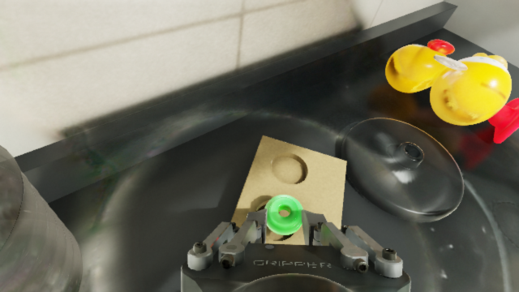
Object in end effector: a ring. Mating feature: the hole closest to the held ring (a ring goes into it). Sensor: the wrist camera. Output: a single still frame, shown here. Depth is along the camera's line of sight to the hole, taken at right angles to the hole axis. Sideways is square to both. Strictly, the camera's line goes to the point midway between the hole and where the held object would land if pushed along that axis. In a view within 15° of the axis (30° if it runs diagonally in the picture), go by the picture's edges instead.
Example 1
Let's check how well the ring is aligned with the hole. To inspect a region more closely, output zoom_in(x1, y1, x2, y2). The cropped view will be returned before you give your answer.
zoom_in(220, 180, 320, 280)
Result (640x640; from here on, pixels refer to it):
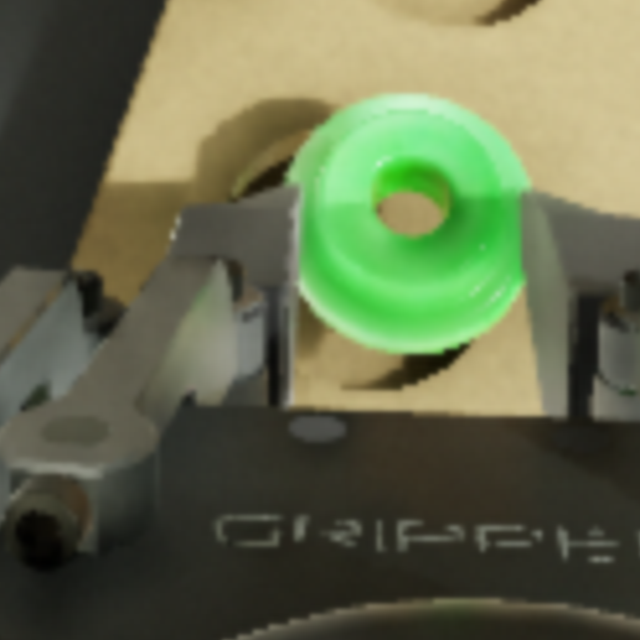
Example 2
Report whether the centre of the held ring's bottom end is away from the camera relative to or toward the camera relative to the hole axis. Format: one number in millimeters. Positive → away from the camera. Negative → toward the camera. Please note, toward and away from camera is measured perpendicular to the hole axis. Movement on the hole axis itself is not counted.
-0.6
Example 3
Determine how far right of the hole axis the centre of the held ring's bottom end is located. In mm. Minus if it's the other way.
+4.5
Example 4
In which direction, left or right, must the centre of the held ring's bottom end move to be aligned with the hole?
Left
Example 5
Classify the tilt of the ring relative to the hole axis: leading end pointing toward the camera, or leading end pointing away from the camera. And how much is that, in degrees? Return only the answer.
Away, 11°
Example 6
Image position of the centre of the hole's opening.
(359,251)
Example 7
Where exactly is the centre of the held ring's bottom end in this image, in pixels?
(407,227)
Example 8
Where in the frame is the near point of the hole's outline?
(301,373)
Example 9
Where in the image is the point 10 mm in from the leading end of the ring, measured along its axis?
(409,202)
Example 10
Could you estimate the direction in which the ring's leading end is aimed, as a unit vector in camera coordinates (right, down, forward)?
[0.04, 0.53, 0.85]
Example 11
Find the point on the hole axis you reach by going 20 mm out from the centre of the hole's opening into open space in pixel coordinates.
(388,184)
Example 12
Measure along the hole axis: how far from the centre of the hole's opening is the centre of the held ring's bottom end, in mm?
13.1 mm
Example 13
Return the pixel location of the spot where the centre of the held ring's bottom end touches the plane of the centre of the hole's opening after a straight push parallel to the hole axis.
(386,270)
